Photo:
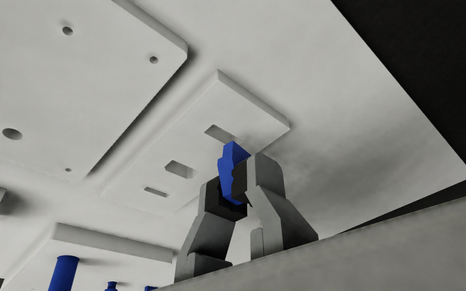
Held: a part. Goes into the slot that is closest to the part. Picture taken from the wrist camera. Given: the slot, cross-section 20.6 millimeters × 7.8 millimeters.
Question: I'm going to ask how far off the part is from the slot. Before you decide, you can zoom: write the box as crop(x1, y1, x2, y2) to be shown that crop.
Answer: crop(170, 70, 300, 200)
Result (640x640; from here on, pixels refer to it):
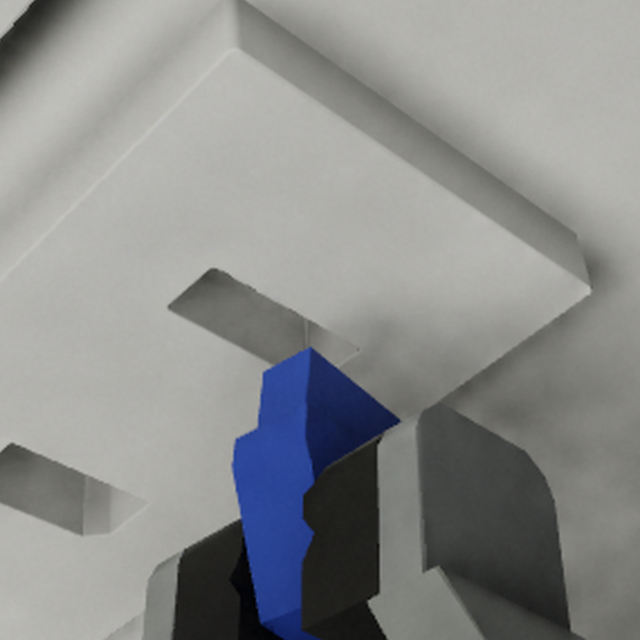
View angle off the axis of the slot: 48°
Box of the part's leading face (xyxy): [262, 346, 422, 460]
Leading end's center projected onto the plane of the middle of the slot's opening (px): (334, 329)
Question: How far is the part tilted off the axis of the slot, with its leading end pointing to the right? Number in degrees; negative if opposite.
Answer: +8
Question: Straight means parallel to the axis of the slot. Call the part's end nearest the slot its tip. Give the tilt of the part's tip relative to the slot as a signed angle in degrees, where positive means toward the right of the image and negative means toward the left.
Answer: +8°
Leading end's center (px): (344, 405)
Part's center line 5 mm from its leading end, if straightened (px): (349, 444)
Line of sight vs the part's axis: 51°
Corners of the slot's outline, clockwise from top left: (165, 309), (213, 266), (361, 349), (312, 386)
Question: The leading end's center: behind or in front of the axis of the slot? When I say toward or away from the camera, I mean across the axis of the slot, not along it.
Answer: Behind
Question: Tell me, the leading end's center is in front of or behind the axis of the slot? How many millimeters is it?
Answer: 1.0 mm behind
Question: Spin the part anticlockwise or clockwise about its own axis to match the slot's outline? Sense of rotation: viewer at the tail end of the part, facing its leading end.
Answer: Anticlockwise
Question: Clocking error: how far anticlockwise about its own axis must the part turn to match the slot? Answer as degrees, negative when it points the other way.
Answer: +7
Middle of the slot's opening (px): (265, 329)
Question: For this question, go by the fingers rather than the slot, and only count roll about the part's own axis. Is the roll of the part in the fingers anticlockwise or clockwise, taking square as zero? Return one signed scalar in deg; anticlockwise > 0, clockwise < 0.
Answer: -6
